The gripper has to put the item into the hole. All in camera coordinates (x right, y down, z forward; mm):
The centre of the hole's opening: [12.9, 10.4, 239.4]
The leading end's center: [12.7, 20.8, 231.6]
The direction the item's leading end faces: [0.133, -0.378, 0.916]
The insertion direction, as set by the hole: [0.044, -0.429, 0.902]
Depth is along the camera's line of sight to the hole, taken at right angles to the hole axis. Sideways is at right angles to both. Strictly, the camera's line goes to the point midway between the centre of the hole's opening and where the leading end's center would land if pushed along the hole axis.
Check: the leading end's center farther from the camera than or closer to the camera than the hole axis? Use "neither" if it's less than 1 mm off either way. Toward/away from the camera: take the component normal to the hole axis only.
farther

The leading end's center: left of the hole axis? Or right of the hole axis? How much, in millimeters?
0 mm

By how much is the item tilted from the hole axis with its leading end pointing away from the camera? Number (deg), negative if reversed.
3

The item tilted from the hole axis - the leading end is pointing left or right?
right
